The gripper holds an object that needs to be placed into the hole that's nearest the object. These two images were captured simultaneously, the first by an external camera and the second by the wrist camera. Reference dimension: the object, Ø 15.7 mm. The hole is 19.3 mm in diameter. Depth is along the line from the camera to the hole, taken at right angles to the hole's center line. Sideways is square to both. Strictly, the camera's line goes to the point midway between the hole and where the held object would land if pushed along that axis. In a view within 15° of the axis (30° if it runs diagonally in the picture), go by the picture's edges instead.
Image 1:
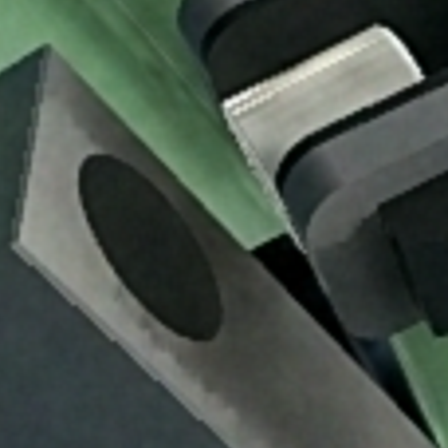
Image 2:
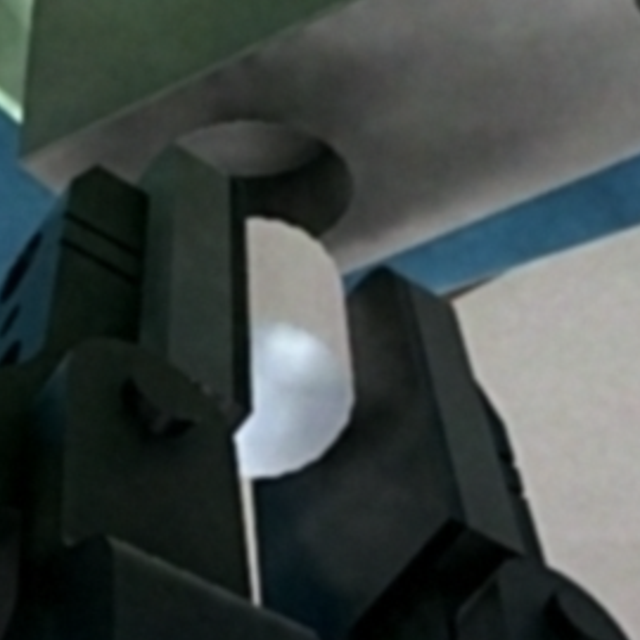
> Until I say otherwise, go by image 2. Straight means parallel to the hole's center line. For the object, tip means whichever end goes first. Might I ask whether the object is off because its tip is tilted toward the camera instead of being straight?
No
